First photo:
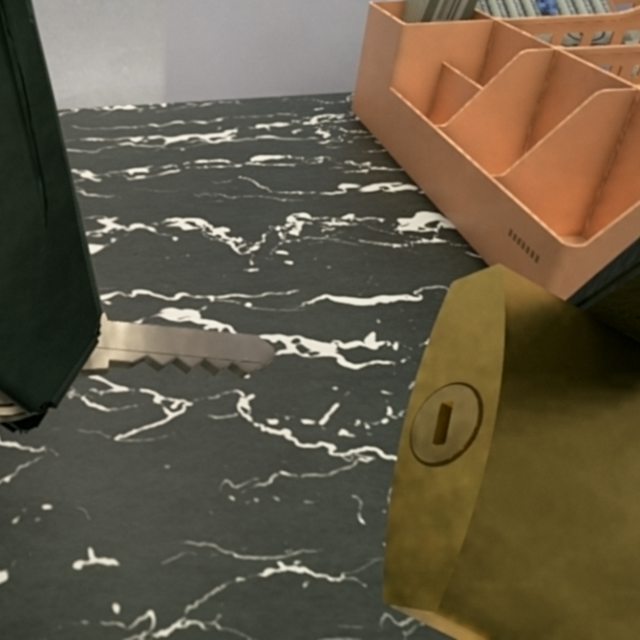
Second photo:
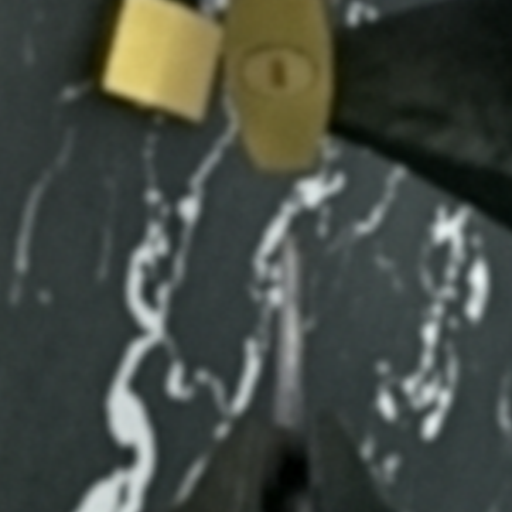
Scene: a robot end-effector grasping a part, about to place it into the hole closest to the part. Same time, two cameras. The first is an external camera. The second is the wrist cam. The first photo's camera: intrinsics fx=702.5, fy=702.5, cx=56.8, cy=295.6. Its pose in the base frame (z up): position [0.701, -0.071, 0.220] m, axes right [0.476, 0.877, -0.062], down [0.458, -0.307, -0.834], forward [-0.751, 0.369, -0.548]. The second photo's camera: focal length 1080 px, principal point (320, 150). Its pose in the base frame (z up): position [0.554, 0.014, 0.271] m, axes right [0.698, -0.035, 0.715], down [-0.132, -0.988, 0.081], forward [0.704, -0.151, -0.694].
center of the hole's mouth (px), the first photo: (443, 423)
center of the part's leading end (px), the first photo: (271, 354)
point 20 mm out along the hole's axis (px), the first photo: (311, 355)
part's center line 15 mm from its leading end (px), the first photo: (153, 343)
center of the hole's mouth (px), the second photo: (277, 73)
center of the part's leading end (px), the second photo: (291, 235)
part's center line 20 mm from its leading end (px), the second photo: (288, 385)
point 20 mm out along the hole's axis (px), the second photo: (273, 181)
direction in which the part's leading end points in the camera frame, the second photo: [0.01, -0.96, 0.28]
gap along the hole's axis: 26.4 mm
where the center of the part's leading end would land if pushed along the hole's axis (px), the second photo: (295, 89)
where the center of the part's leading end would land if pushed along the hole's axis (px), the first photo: (453, 447)

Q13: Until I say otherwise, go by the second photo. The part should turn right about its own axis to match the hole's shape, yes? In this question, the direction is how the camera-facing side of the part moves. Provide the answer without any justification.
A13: yes

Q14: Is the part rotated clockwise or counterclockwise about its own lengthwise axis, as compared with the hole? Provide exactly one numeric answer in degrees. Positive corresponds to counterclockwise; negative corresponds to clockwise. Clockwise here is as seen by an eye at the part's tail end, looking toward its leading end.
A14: 12

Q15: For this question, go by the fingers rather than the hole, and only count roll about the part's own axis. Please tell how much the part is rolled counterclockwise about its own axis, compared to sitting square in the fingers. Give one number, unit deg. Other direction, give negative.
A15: 15

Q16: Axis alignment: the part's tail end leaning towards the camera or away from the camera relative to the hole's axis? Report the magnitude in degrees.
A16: 22 deg away

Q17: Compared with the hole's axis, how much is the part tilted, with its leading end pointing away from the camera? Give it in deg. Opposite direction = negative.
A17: -22

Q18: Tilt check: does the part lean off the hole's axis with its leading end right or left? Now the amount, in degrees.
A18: 1 deg left

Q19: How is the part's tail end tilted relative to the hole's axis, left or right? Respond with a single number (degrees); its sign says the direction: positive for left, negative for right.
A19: -1

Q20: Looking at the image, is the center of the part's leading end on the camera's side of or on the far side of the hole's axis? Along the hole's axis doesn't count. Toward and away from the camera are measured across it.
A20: far side

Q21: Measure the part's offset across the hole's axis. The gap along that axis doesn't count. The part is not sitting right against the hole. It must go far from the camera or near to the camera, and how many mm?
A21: Near to the camera, by 3.4 mm.

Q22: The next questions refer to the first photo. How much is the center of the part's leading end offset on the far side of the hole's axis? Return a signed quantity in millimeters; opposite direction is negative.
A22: -3.8

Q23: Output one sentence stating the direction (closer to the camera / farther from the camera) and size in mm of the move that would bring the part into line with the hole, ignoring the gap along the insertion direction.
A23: Move it 3.8 mm farther from the camera.

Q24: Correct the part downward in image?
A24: No

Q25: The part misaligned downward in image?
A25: Yes

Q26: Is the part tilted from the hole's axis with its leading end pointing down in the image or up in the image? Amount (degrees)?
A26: 20 deg up

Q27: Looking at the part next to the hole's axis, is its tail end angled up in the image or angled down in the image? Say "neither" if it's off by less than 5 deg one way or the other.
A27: down
